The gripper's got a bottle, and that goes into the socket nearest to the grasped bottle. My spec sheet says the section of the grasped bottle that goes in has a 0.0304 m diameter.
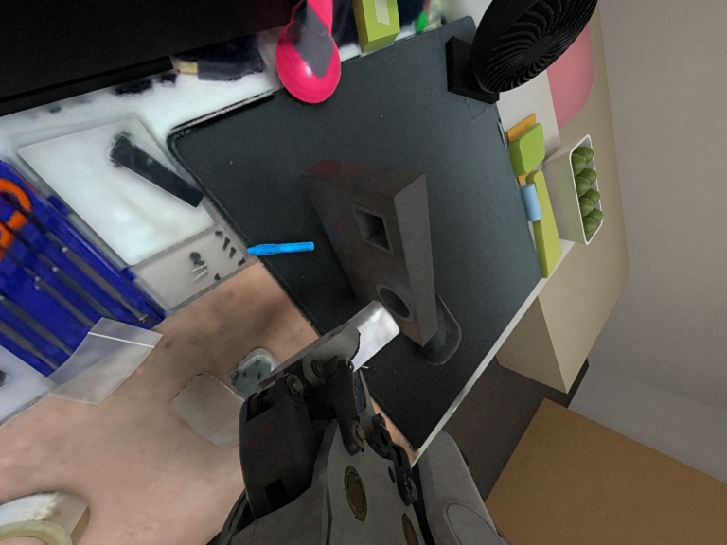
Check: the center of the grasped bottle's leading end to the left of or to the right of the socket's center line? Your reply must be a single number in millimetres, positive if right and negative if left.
3.0

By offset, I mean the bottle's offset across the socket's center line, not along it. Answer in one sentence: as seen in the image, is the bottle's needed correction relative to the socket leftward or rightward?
Its needed correction is leftward.

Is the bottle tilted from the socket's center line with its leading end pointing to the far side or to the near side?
Near side

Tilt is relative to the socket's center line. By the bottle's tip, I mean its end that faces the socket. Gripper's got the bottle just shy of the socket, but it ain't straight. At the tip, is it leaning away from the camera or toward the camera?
Toward

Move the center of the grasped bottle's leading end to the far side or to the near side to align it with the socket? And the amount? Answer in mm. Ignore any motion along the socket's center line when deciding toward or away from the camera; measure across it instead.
Can't tell exactly from this view: somewhere between 3.0 mm to the near side and 7.0 mm to the far side. A closer look or another angle would help.

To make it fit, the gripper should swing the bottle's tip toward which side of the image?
Left

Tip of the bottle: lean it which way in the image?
Left

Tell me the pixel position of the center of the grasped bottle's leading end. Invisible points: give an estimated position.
[388, 314]

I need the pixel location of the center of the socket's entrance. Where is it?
[393, 302]

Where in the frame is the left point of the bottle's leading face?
[376, 299]

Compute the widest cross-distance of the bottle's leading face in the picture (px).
38

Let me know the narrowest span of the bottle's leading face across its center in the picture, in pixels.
6

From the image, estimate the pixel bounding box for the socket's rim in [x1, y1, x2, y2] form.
[379, 287, 409, 317]

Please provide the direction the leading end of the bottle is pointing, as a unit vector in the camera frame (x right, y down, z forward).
[0.78, -0.60, 0.18]

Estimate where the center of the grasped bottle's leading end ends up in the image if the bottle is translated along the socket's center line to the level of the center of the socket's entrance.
[397, 304]

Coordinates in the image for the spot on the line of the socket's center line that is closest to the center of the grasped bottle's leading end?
[384, 312]
